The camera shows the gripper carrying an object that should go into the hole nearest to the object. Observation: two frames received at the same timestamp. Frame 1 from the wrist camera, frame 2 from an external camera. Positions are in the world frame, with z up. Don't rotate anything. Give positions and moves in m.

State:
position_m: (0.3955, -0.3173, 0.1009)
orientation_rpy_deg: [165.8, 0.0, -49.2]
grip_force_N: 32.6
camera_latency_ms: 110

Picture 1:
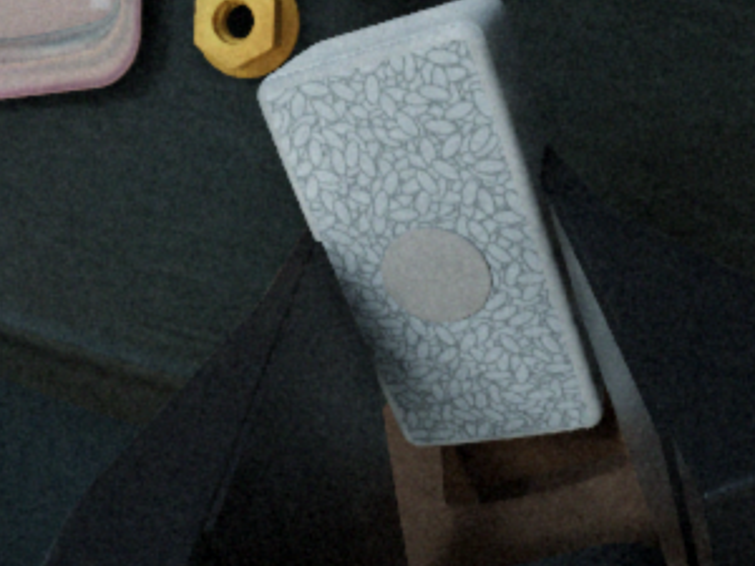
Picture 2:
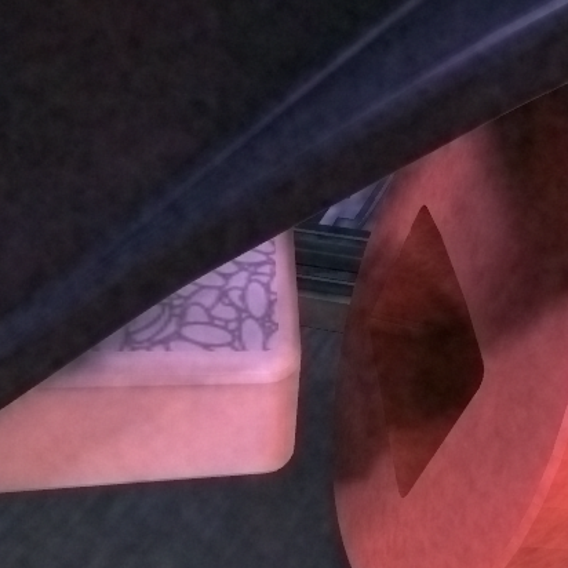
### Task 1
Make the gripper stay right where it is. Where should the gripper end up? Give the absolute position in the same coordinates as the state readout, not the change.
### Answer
(0.3955, -0.3173, 0.1009)
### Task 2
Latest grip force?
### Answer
32.6 N
